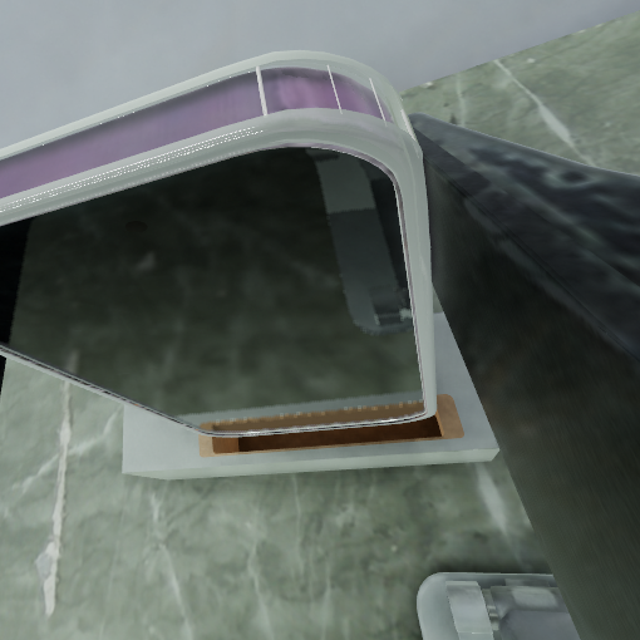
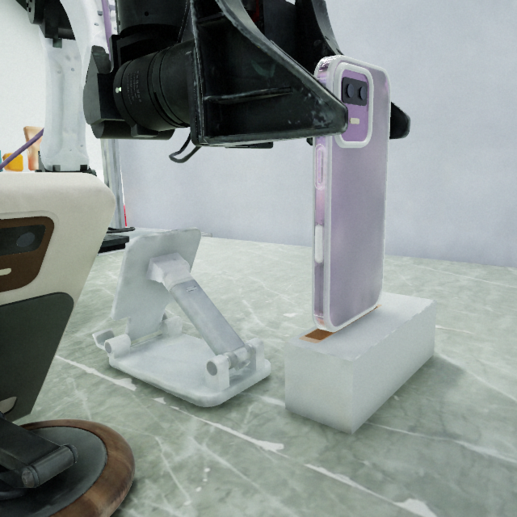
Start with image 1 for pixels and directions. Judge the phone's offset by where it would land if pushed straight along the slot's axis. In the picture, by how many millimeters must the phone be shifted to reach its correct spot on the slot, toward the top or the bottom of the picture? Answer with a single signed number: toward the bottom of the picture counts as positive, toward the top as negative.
+3.8 mm
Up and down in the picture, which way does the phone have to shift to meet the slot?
Down
